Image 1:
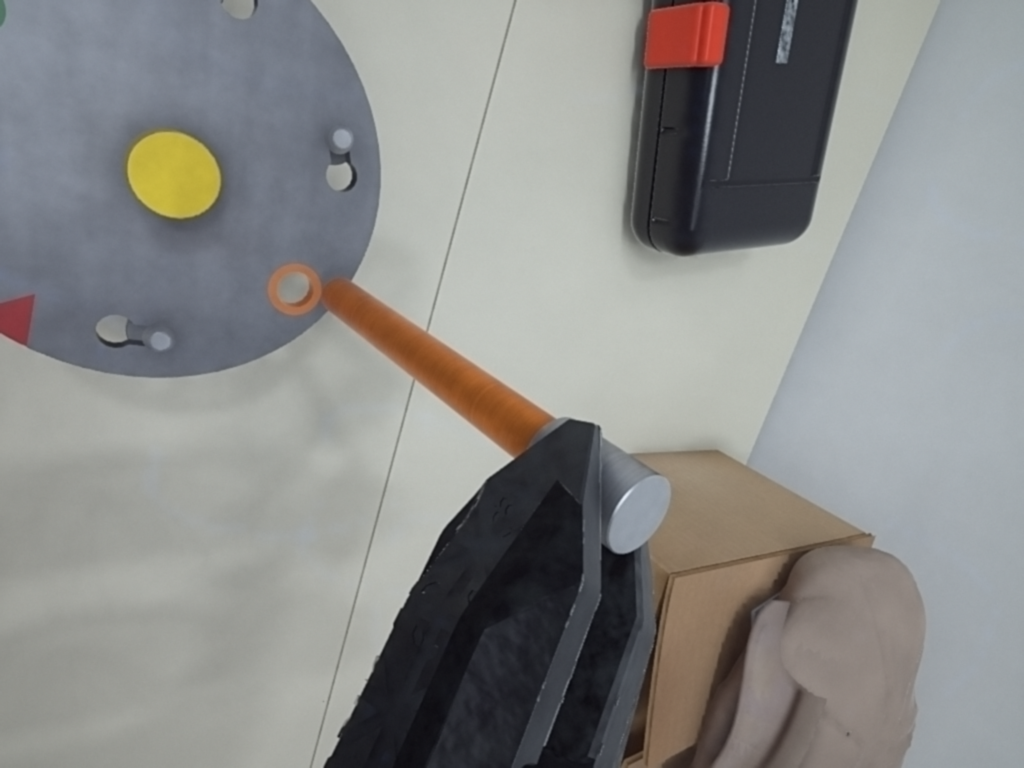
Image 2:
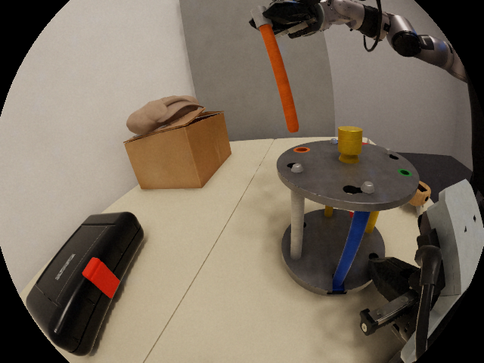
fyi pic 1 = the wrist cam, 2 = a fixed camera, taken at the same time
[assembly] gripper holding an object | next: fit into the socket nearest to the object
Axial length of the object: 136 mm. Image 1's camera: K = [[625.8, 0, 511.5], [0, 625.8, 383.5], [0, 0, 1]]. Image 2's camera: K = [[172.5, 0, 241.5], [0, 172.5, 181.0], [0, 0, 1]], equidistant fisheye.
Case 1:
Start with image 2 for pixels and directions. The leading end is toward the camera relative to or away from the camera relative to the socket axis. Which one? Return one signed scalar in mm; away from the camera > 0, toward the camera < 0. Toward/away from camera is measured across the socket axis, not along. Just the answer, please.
-5.3

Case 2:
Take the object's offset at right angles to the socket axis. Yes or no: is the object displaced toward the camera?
Yes

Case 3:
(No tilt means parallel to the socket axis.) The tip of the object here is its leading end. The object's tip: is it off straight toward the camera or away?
Toward, by 2°.

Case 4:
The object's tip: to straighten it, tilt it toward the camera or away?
Away, by 2°.

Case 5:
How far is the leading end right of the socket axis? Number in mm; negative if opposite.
-6.7

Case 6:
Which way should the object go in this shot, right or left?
It should go right.
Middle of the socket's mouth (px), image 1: x=295, y=289
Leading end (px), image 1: x=334, y=292
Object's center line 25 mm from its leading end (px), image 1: x=368, y=316
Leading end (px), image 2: x=294, y=131
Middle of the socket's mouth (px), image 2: x=301, y=149
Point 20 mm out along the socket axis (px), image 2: x=300, y=131
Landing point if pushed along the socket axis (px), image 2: x=295, y=151
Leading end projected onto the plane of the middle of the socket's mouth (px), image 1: x=317, y=278
